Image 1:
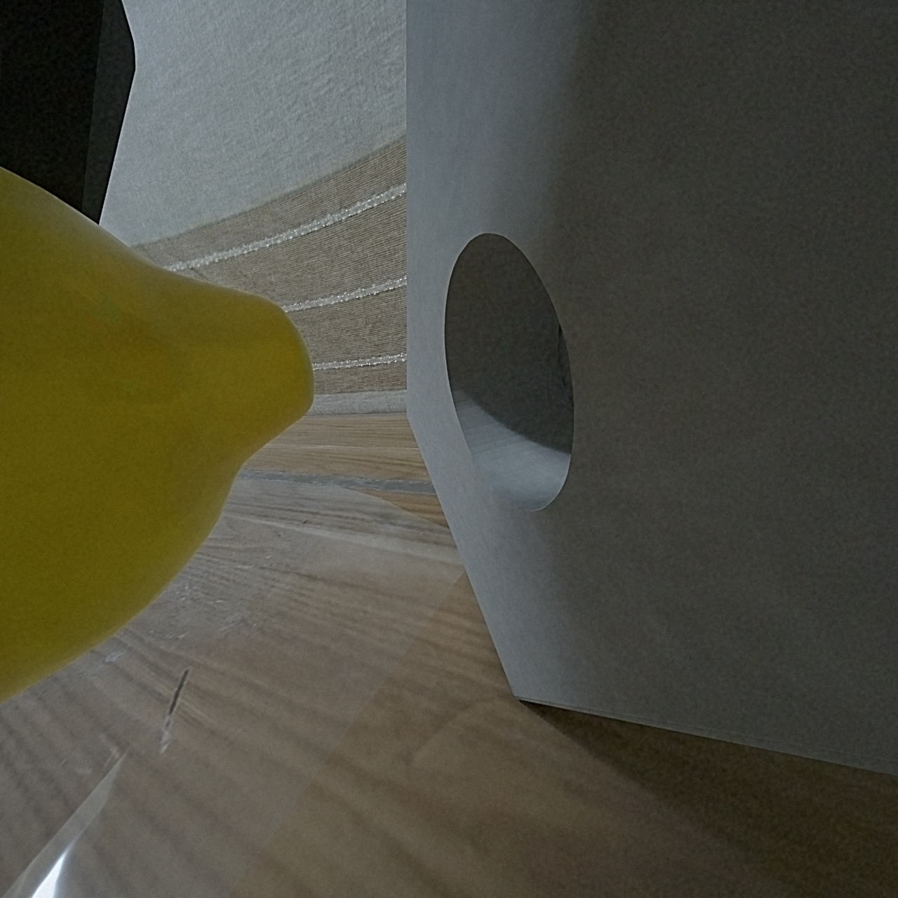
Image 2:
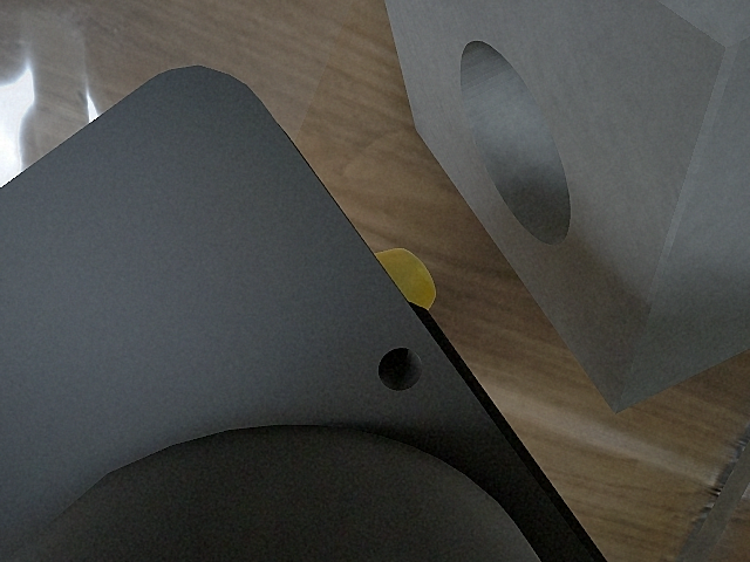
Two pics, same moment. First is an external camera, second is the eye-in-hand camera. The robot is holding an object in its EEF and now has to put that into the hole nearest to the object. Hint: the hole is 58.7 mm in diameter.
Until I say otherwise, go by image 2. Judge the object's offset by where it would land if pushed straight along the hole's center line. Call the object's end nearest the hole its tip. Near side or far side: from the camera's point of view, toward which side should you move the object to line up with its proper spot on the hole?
Far side
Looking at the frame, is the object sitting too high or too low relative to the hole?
Too low
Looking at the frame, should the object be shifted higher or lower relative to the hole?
Higher
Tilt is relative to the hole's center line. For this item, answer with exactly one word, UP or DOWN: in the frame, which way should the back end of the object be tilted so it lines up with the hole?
UP
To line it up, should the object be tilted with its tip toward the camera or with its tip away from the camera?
Tilt it 4° with its tip away from the camera.
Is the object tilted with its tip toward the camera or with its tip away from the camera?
It's tilted 4° with its tip toward the camera.
